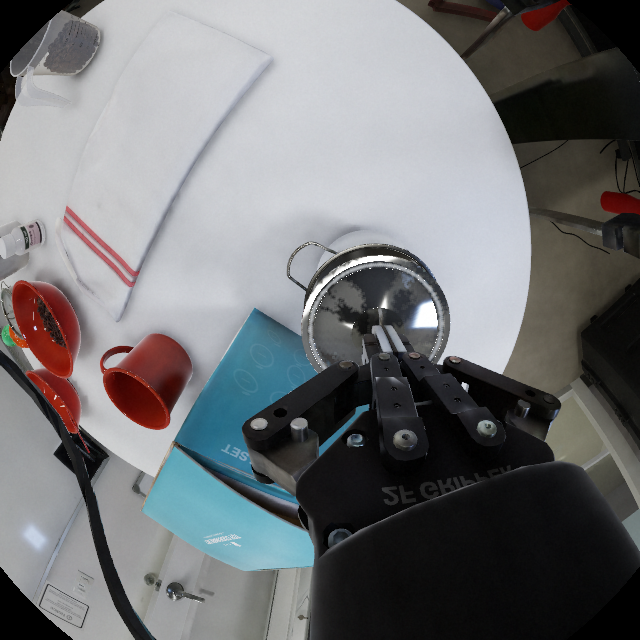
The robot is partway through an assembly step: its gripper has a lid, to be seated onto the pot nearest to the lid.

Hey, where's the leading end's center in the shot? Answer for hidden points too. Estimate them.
(377, 330)
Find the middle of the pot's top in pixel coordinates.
(373, 312)
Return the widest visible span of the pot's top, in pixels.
138
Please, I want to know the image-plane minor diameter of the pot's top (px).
124
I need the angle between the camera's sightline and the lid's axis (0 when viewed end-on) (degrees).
23.1
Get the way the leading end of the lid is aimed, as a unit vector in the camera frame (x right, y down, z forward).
[0.06, -0.33, 0.94]
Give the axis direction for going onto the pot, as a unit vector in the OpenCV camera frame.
[0.08, -0.48, 0.87]
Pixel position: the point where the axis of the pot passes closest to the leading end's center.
(375, 322)
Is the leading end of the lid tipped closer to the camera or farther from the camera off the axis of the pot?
farther
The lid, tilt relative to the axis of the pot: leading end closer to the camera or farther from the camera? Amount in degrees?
8.9° farther
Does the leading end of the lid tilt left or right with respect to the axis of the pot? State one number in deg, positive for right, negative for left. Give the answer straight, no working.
-3.1
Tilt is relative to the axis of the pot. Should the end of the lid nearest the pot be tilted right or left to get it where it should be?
right
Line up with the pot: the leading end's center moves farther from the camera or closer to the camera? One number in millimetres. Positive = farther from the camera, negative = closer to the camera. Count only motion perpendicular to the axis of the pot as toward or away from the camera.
-7
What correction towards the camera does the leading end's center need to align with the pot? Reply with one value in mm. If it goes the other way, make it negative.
7
